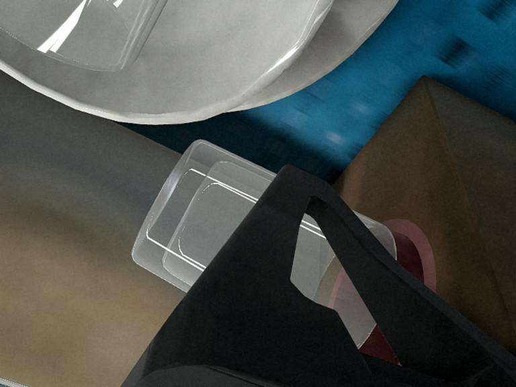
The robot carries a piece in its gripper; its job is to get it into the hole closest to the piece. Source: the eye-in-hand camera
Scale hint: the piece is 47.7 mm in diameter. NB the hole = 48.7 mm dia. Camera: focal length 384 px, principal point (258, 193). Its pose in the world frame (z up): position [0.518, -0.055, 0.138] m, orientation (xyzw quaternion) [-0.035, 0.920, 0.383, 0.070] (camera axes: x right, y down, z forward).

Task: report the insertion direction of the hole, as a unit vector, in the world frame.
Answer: [-0.93, 0.38, 0.00]

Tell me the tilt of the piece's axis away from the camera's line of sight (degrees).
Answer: 64

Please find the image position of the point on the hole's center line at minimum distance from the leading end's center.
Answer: (344, 293)

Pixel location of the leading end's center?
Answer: (346, 292)

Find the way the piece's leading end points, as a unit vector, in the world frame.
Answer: [-0.90, 0.42, 0.10]

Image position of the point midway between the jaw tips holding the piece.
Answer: (267, 233)

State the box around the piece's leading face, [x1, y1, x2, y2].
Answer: [305, 224, 398, 370]

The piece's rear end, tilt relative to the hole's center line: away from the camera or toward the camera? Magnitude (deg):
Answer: 1 degree away

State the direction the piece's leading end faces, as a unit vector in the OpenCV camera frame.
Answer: [0.87, 0.48, 0.13]

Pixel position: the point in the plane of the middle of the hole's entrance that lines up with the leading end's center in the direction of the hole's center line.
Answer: (372, 302)

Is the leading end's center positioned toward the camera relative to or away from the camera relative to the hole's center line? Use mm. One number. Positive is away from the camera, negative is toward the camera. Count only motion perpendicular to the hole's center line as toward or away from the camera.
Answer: -0.9

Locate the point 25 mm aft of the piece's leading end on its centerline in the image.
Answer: (276, 255)

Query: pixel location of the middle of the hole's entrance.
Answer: (370, 303)

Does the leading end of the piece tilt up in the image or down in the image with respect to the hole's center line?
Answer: down

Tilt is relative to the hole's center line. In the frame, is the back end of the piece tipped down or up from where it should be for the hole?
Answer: up

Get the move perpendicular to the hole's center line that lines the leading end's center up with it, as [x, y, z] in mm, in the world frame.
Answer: [0.4, 1.0, 0.0]
